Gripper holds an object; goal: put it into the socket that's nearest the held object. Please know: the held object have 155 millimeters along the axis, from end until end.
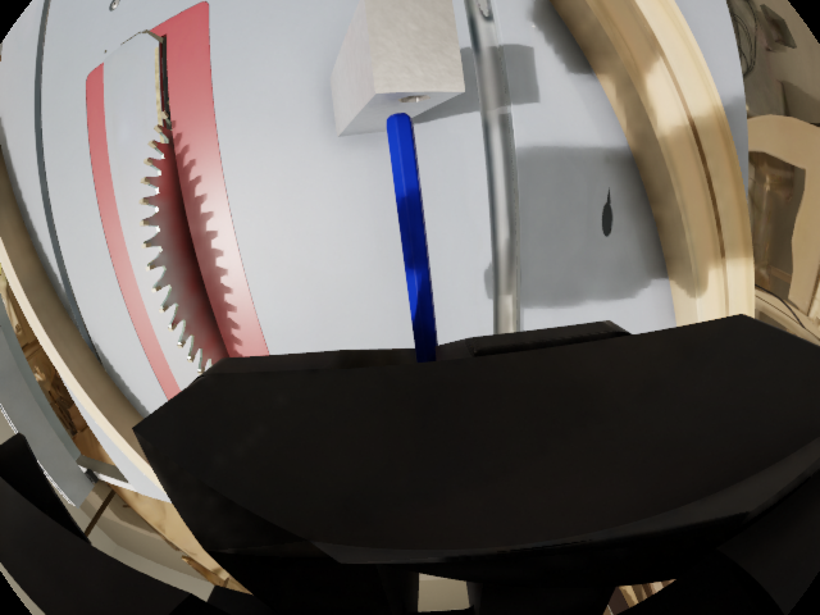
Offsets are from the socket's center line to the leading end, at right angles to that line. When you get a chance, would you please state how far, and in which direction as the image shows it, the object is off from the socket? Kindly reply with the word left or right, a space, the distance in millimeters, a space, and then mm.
left 4.2 mm

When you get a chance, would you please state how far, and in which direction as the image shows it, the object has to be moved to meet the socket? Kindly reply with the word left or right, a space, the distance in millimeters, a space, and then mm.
right 4.2 mm

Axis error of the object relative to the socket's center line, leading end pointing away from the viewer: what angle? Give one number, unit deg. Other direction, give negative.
2
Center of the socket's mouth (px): (414, 98)
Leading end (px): (398, 114)
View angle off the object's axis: 79°
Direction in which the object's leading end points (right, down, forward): [-0.12, -0.92, -0.37]
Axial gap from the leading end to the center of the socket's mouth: 3.5 mm
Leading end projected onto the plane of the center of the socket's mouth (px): (396, 100)
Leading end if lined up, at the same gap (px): (415, 112)
